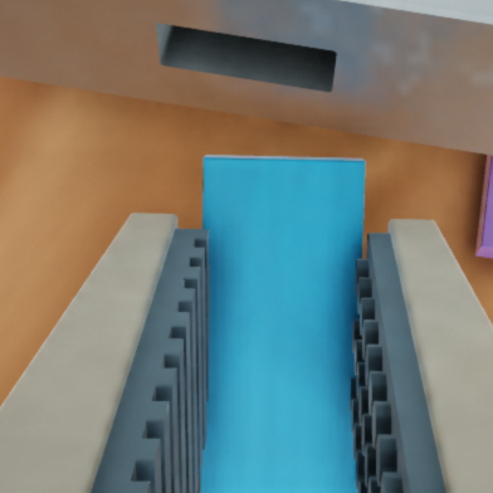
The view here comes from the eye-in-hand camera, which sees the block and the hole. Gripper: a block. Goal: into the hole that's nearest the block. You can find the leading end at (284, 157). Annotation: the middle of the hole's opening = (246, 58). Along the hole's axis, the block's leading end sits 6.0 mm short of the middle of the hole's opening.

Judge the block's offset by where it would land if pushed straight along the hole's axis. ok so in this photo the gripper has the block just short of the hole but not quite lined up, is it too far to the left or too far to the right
too far to the right
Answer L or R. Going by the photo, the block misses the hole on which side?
R
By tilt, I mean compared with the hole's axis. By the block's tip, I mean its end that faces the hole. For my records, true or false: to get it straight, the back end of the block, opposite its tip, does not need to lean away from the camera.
True
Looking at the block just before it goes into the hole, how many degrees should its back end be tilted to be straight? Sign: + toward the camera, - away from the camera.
+36°
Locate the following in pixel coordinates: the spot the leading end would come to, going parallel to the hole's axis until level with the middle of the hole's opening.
(294, 106)
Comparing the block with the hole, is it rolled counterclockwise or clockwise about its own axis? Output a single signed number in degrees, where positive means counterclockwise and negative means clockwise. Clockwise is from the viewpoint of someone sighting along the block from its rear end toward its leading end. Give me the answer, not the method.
-2
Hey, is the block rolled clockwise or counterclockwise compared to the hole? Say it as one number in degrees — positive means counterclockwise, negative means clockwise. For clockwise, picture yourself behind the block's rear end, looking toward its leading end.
-2
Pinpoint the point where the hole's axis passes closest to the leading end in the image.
(233, 111)
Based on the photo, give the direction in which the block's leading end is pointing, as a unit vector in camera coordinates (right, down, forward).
[0.02, -0.99, -0.12]
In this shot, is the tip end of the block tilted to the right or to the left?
It's tilted to the left.
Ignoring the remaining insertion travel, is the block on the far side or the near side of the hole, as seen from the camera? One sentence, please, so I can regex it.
It is on the far side.
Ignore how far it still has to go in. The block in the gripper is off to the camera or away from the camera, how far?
Away from the camera, 5 mm.
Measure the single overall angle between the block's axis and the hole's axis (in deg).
38 degrees
